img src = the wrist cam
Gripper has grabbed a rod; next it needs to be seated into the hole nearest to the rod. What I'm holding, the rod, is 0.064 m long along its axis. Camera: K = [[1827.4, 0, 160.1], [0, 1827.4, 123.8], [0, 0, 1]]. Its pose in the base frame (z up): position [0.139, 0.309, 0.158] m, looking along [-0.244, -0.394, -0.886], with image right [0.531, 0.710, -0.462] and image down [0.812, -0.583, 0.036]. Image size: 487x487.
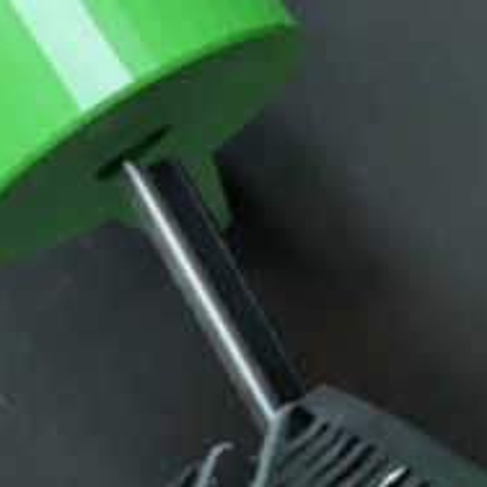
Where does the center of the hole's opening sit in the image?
(135, 153)
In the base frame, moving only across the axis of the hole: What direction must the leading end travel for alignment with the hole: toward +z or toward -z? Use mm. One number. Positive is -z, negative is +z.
8.2
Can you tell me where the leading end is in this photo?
(140, 155)
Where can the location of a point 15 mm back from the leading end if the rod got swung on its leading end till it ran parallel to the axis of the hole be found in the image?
(239, 309)
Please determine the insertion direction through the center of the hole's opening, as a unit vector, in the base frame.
[-1.00, 0.00, 0.00]
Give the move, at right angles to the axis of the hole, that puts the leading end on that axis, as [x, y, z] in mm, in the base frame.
[0.0, -4.2, -8.2]
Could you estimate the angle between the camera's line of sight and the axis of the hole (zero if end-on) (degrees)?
76
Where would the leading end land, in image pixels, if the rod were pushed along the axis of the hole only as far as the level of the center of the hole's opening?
(123, 129)
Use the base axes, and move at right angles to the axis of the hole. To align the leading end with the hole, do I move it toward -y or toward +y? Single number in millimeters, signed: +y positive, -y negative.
-4.2
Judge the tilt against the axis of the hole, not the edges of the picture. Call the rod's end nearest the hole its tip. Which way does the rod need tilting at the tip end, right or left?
Left
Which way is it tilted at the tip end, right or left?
right
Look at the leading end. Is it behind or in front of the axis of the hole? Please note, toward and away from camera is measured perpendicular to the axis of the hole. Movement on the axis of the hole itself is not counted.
In front
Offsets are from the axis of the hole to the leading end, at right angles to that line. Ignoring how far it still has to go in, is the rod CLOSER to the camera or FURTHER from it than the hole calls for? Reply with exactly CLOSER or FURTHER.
CLOSER
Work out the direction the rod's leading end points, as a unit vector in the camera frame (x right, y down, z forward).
[-0.48, -0.84, 0.24]
